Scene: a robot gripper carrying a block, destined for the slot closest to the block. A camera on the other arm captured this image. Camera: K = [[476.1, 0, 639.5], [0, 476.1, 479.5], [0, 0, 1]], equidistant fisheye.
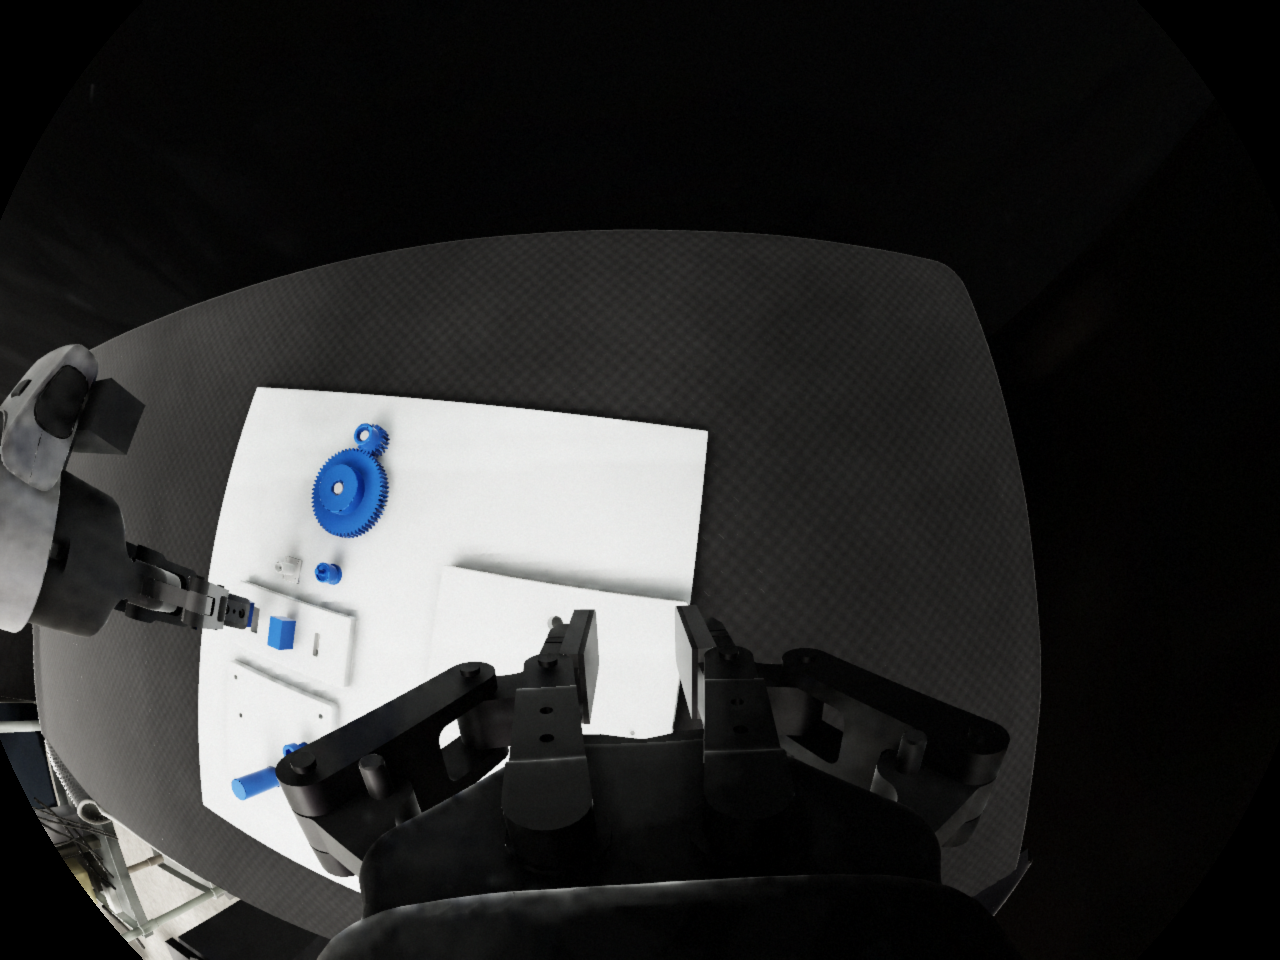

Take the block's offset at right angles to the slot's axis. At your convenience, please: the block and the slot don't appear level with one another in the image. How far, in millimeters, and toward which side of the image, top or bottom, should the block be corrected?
Toward the bottom, 4.5 mm
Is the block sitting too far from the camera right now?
No
